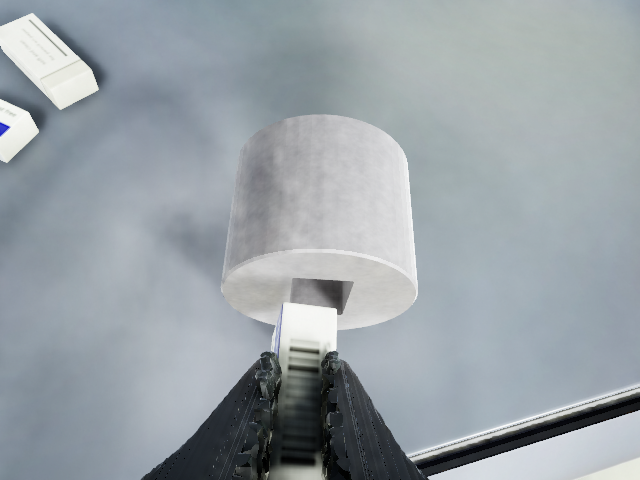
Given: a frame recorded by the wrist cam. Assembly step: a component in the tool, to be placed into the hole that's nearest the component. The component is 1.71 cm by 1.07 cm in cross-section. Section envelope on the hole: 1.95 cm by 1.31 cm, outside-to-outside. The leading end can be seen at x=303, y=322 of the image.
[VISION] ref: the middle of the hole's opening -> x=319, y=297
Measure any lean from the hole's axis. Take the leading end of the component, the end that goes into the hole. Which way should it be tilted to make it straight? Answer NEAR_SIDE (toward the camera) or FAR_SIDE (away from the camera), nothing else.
NEAR_SIDE
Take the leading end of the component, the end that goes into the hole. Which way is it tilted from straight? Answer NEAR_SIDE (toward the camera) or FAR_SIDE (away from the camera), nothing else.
FAR_SIDE
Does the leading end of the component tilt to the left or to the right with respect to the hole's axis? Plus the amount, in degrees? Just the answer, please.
1 degree right
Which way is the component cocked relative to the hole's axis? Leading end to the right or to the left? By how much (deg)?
1 degree right
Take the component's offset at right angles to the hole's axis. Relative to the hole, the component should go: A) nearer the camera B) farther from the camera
B
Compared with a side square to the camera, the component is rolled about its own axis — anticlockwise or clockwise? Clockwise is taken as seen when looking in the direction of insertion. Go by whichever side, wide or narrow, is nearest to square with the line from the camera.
Clockwise
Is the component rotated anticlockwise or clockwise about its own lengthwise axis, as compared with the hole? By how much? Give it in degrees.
6 degrees clockwise
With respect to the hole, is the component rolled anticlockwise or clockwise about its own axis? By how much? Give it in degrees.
6 degrees clockwise
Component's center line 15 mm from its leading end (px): x=298, y=395
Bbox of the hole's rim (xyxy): [288, 277, 354, 315]
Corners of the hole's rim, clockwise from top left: x=292, y=277, x=354, y=281, x=342, y=315, x=288, y=312
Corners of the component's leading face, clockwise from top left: x=282, y=300, x=337, y=307, x=320, y=340, x=272, y=335
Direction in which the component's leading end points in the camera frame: [0.04, -0.83, 0.55]
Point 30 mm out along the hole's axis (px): x=315, y=439
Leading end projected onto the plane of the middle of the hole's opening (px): x=304, y=285
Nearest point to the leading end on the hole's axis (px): x=318, y=333
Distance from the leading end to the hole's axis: 7.4 mm
